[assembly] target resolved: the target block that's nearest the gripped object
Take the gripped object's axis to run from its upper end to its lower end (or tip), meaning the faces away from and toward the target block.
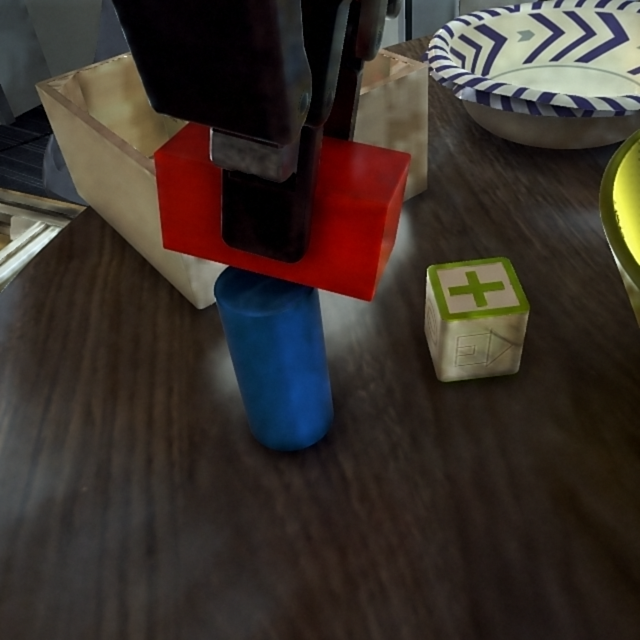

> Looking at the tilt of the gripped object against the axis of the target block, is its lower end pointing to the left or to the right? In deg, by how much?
left, 10°
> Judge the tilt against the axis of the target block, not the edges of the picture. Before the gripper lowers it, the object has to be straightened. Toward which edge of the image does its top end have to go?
Left
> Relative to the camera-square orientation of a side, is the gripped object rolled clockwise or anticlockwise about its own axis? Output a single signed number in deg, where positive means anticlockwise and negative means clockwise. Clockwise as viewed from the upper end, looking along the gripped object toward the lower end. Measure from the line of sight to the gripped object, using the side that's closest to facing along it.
-18
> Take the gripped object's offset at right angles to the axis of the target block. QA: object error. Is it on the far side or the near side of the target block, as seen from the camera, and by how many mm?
Far side, 6.0 mm
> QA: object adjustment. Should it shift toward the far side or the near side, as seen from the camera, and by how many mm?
Near side, 6.0 mm
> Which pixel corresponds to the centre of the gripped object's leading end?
[281, 247]
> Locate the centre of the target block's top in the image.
[264, 281]
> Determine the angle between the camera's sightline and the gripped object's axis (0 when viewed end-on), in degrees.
55°
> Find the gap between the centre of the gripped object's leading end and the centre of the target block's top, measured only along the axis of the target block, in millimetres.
6.7 mm
